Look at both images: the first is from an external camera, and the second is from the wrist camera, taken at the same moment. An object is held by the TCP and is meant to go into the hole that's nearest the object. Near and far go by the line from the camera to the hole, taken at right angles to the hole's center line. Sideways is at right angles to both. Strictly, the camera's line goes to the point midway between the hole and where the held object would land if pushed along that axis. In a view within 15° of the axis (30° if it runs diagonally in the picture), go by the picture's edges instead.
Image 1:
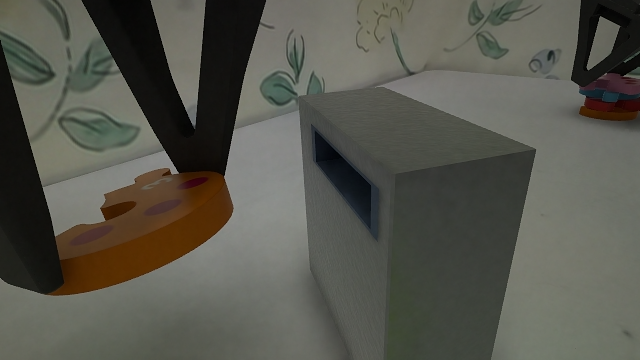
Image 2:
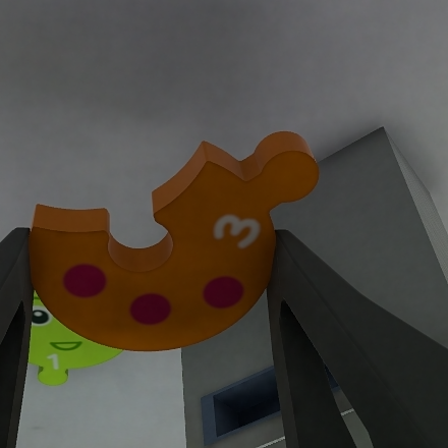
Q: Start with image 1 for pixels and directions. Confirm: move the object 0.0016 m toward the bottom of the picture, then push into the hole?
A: No. That move goes the wrong way. Swing the object's rear end 6° toward the top of the picture and 8° nearer to the camera, pivoting on its leading end. Roll it 8° clockwise, as seen from its rear end. Shift the object 0.0016 m toward the top of the picture. Then push it straight in.
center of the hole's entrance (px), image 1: [337, 171]
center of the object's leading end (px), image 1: [229, 195]
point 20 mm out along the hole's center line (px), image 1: [268, 183]
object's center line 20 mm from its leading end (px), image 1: [152, 216]
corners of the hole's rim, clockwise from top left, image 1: [314, 129], [371, 185], [370, 229], [316, 162]
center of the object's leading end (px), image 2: [215, 322]
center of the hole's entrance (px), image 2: [290, 383]
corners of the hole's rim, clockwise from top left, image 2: [212, 395], [368, 326], [380, 368], [216, 437]
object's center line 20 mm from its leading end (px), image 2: [165, 263]
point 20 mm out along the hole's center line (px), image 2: [245, 347]
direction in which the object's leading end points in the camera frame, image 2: [0.52, 0.69, 0.51]
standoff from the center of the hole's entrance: 0.0307 m
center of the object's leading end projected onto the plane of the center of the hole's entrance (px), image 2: [287, 379]
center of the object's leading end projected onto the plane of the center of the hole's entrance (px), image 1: [338, 176]
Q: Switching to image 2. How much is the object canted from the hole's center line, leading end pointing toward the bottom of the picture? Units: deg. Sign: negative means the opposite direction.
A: 9
